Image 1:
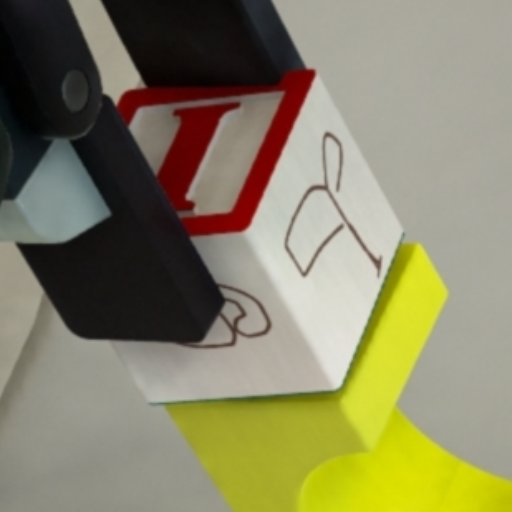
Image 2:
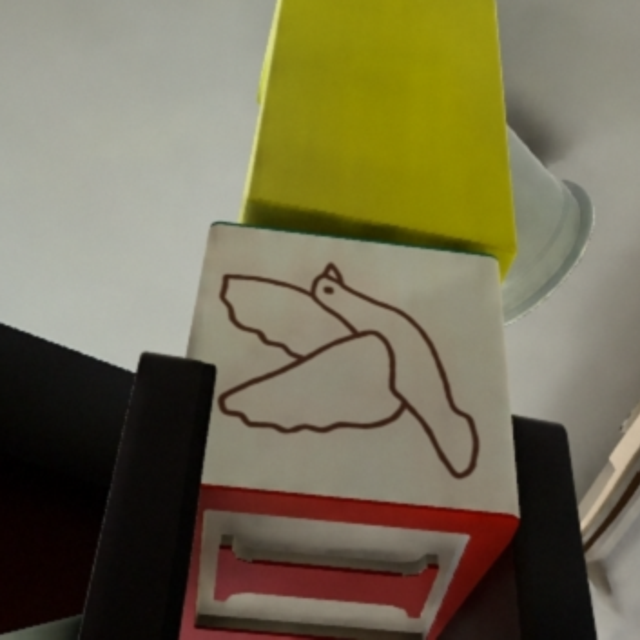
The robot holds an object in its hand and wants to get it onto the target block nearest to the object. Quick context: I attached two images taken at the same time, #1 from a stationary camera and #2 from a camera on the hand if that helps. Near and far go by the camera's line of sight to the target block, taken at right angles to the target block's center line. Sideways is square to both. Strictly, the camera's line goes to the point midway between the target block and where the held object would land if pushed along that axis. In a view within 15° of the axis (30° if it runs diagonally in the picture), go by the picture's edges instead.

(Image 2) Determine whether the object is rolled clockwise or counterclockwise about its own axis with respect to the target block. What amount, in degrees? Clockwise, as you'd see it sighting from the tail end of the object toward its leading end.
counterclockwise, 5°
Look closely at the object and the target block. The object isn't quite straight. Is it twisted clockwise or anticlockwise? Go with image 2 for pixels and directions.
anticlockwise
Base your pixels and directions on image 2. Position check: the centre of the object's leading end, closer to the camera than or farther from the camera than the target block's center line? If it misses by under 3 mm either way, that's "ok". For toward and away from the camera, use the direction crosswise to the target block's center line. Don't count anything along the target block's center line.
ok
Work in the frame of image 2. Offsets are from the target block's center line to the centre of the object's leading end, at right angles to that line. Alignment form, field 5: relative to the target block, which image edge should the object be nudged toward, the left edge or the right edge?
Right edge
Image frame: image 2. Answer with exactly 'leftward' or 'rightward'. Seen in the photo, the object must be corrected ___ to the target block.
rightward
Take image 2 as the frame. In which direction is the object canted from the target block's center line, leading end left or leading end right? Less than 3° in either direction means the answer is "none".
none
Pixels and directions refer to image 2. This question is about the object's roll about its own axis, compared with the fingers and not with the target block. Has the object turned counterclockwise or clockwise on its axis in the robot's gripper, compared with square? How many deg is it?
counterclockwise, 7°
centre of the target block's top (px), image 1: (290, 320)
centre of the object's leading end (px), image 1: (277, 317)
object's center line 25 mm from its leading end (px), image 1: (198, 184)
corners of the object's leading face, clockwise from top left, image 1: (216, 247), (407, 229), (341, 392), (145, 406)
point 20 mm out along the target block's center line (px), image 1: (227, 215)
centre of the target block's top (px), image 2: (354, 314)
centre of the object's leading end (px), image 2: (338, 329)
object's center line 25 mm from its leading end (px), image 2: (326, 536)
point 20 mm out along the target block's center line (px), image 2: (346, 469)
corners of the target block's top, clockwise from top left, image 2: (246, 198), (521, 252), (442, 409), (207, 370)
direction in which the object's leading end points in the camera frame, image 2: [0.02, -0.70, 0.72]
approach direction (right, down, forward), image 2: [0.02, -0.69, 0.72]
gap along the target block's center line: 2 mm
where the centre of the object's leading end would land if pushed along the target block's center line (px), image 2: (339, 311)
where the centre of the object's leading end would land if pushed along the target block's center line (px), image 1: (284, 330)
